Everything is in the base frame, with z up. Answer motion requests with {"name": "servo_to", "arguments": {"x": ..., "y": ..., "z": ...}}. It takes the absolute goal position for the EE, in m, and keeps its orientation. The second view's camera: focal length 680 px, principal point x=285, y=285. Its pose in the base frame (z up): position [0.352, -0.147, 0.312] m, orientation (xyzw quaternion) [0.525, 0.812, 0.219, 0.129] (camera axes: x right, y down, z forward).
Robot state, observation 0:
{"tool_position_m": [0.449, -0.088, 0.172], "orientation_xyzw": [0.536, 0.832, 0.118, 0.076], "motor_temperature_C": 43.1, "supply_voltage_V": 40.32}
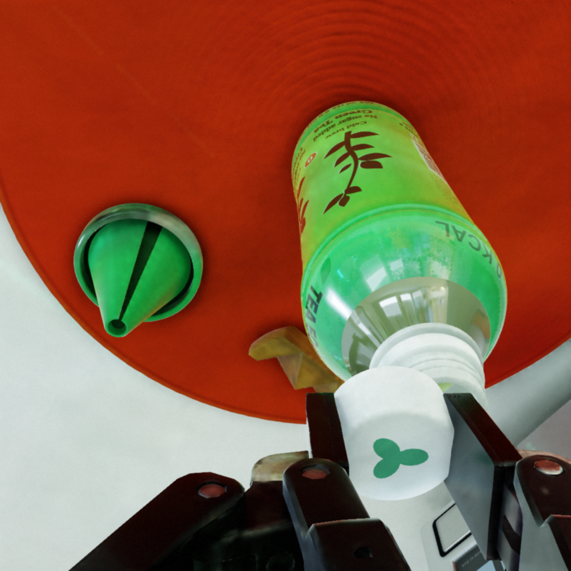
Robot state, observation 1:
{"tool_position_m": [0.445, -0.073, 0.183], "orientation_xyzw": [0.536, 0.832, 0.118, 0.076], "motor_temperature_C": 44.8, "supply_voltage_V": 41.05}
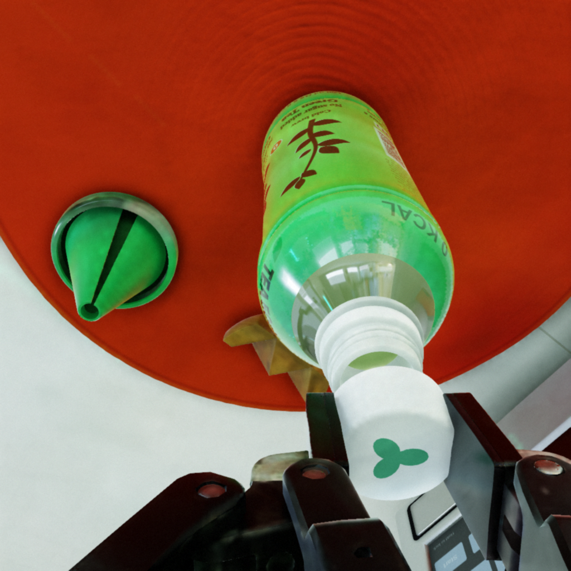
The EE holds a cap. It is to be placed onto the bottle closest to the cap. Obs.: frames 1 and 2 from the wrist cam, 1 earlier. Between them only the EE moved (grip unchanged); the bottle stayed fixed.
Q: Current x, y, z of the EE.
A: [0.445, -0.073, 0.183]

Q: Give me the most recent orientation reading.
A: [0.536, 0.832, 0.118, 0.076]

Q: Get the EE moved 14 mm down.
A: {"name": "servo_to", "arguments": {"x": 0.445, "y": -0.073, "z": 0.169}}

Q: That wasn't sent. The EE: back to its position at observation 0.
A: {"name": "servo_to", "arguments": {"x": 0.449, "y": -0.088, "z": 0.172}}
